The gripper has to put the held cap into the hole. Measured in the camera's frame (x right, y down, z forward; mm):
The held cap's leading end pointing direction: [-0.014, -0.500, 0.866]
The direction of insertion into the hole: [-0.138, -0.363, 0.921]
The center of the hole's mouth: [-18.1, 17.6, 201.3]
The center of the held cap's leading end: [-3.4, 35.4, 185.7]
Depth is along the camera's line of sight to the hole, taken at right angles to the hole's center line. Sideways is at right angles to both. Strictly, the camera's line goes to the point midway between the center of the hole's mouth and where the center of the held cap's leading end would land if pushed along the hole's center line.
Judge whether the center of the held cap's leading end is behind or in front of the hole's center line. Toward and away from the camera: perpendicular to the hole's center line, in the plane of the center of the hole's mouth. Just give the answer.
Behind
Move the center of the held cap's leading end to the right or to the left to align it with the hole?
Left
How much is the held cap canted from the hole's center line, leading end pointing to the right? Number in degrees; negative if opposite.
8
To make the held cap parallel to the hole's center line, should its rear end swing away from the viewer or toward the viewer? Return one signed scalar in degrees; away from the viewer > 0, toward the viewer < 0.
-8
